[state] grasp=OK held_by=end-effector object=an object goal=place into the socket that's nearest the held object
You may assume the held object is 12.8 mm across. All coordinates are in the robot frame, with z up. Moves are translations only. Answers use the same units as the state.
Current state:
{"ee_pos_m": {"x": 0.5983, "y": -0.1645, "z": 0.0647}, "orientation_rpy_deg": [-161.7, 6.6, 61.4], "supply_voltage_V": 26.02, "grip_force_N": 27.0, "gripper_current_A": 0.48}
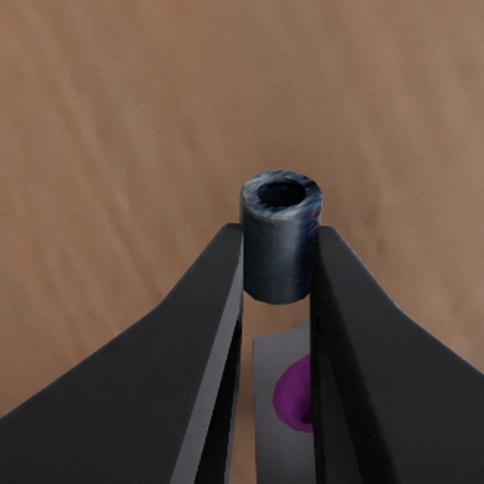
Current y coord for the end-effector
-0.1645
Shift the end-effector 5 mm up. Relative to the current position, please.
{"x": 0.0000, "y": 0.0000, "z": 0.0050}
